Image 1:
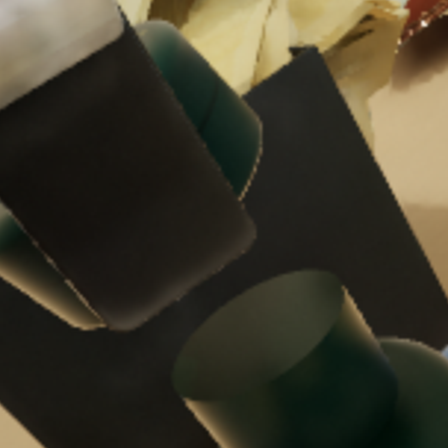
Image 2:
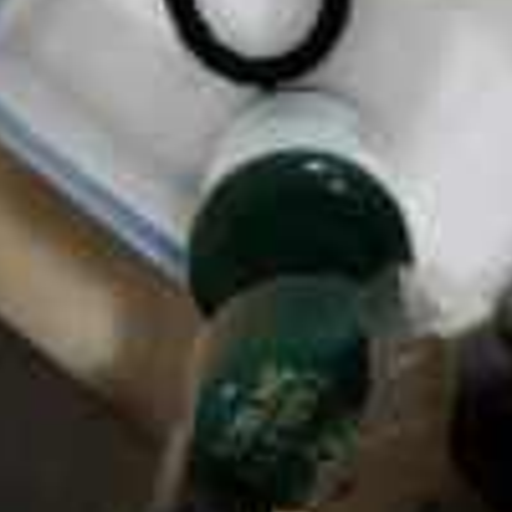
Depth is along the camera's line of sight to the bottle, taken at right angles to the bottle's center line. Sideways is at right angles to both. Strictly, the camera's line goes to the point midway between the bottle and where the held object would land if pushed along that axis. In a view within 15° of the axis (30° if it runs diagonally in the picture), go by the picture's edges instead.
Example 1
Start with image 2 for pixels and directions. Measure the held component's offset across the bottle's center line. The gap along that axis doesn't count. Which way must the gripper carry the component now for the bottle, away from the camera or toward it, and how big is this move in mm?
Toward the camera, 2 mm.
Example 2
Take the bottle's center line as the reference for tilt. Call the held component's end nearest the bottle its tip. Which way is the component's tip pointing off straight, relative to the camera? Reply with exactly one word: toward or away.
toward
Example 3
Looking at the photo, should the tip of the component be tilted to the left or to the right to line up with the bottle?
To the right.
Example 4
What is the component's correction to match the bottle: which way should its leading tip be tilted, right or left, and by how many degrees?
Right, 9.0 degrees
